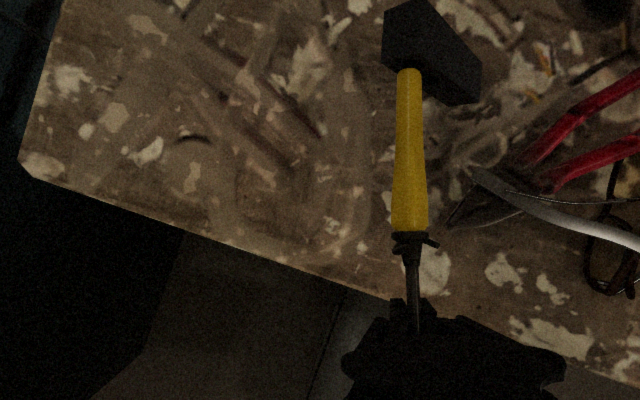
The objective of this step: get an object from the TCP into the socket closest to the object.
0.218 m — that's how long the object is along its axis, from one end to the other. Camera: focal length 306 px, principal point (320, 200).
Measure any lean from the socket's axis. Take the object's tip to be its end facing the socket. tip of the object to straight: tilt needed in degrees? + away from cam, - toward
-3°
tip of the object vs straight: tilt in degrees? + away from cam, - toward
+3°
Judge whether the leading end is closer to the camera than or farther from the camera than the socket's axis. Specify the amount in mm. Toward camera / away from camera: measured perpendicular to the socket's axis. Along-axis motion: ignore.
0 mm
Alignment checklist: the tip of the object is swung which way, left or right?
left
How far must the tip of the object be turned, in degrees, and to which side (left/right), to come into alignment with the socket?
5 degrees, right
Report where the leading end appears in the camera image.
(409, 72)
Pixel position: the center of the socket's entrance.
(409, 65)
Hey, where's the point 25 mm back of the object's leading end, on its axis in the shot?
(409, 113)
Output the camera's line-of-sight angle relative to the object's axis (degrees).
66
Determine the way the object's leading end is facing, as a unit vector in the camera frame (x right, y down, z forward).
[0.00, -1.00, 0.05]
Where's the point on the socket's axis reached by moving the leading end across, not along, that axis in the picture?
(409, 72)
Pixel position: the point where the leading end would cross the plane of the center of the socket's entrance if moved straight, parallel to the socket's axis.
(409, 65)
